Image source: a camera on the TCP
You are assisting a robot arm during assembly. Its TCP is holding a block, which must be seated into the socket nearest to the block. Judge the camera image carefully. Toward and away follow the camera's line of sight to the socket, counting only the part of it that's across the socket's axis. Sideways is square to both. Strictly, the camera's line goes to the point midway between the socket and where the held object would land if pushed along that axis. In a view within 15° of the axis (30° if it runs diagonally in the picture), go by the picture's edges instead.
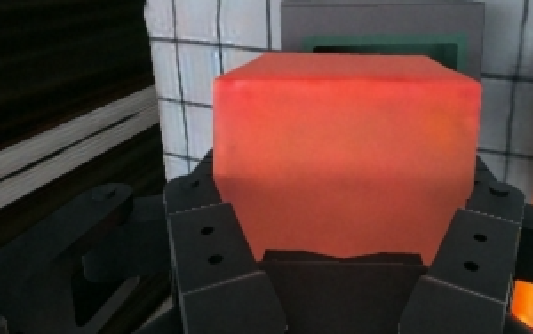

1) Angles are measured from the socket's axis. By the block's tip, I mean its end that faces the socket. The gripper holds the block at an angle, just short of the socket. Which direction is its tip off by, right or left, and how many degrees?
Right, 5 degrees

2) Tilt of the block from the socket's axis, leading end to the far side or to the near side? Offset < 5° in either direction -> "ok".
Far side

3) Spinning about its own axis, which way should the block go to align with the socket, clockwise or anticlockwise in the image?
It should go anticlockwise.

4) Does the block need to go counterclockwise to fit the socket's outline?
Yes

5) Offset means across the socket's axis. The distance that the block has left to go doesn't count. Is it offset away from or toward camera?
Toward

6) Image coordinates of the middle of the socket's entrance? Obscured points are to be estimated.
(385, 115)

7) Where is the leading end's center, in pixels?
(343, 133)

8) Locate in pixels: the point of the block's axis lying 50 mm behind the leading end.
(343, 182)

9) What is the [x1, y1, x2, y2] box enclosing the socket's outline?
[312, 43, 457, 186]

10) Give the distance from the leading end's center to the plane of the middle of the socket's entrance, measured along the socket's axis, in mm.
22.6 mm

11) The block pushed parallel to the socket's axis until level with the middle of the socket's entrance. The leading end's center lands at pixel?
(337, 116)
